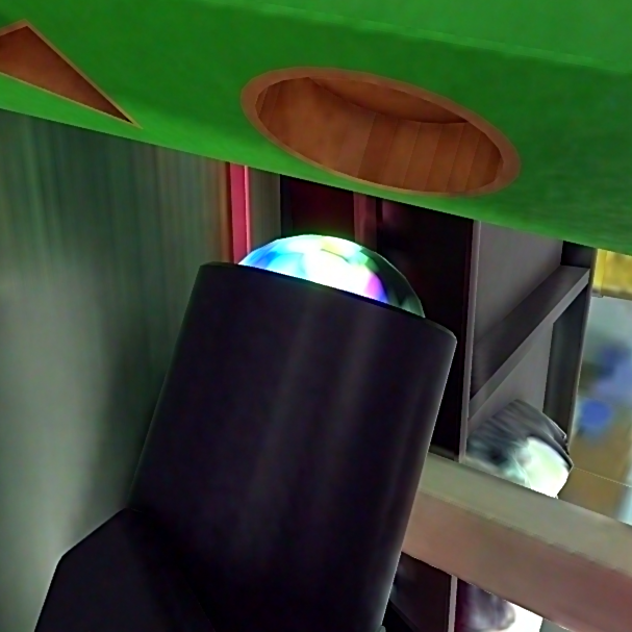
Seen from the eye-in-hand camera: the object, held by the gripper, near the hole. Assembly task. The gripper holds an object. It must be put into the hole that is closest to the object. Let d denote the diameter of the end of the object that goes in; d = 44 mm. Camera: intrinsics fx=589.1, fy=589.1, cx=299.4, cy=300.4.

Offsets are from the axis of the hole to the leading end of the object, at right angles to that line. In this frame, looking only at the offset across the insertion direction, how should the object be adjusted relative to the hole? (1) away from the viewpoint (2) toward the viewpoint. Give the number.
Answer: 1
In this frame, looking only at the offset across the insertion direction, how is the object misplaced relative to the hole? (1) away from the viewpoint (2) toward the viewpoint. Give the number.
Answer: 2
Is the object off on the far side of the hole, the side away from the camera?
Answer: No
